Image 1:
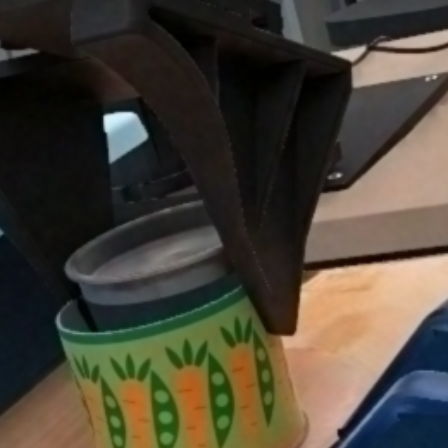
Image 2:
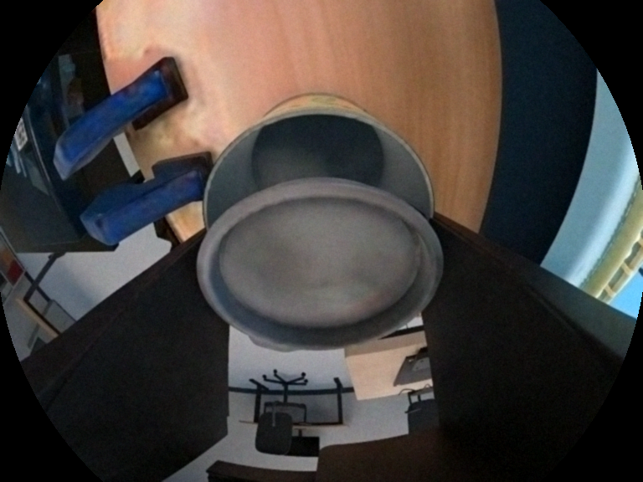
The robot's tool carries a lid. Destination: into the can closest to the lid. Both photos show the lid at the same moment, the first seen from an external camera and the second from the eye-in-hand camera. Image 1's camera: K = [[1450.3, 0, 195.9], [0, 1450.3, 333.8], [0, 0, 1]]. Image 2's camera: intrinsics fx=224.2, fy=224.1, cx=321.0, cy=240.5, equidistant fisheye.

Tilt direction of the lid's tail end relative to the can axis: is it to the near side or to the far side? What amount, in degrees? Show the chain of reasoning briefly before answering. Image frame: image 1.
Leading end at (177, 265)
10 mm back along its center line: (167, 234)
If it were straight, that would be at (168, 234)
The difference has a component of 0.1 px to the near side
At about 0.82 px/mm, that's 0.1 / 0.82 = 0.1 mm
Its tail end leans asin(0.1 / 10) = 1° that way, so its leading end points to the far side
=> 1° to the near side
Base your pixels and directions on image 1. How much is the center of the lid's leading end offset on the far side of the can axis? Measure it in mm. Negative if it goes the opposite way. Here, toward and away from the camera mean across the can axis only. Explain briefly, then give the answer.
Image 1: leading end at (177, 265), can at (157, 290)
Image 2: leading end at (320, 274), can at (319, 235)
Let g be the gap along the axis, d the offset away from image 1's camera, and s the offset to the right in image 1
s ≈ 7.8 mm
In image 1 it looks 5.5 mm out along the axis: 0.96 g + 0.28 d = 5.5
In image 2 it looks 0.1 mm across the axis (right is positive): 0.66 d - 0.75 s = 0.1
Solving: g = 3.1 mm, d = 9.0 mm
=> 9.0
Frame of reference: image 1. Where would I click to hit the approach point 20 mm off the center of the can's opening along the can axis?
(138, 227)
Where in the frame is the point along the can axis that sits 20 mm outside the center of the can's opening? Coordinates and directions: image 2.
(320, 298)
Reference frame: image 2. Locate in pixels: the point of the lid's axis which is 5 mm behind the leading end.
(320, 287)
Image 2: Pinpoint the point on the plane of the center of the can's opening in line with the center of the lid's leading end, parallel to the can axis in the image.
(320, 266)
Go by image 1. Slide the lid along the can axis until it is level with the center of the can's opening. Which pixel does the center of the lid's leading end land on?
(180, 274)
